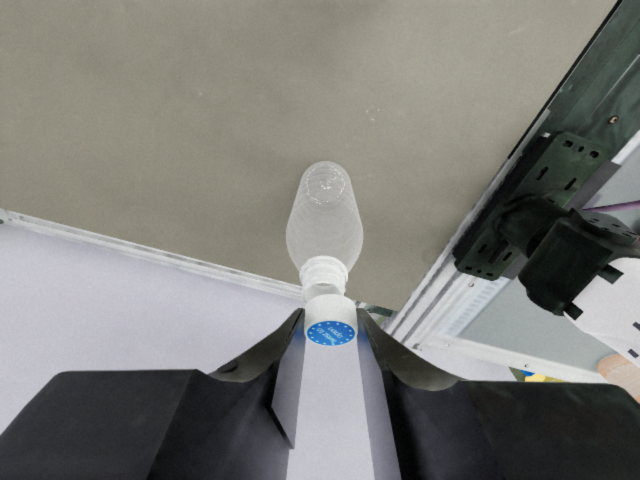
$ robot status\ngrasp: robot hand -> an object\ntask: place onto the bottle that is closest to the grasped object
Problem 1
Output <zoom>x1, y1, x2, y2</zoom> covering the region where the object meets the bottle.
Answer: <zoom>280, 260, 380, 360</zoom>
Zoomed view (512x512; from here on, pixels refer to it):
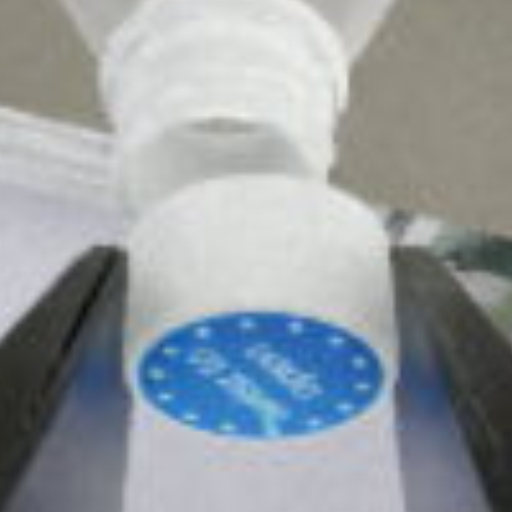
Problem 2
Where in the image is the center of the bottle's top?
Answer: [220, 191]
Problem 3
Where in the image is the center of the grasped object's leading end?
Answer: [259, 254]
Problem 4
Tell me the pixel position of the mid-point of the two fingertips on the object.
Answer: [258, 236]
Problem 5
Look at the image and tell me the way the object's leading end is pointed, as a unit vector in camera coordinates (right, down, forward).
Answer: [0.02, -0.65, 0.76]
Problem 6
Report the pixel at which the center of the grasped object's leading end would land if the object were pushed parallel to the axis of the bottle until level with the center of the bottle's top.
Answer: [258, 225]
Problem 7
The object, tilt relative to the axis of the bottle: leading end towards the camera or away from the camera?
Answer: towards
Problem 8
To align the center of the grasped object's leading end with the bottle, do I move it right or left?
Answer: left
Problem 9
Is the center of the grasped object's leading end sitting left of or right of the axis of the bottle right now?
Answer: right
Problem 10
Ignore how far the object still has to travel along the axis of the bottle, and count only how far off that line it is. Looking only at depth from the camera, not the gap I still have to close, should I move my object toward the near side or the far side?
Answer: Toward the near side.
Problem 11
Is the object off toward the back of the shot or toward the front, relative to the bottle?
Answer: Toward the back
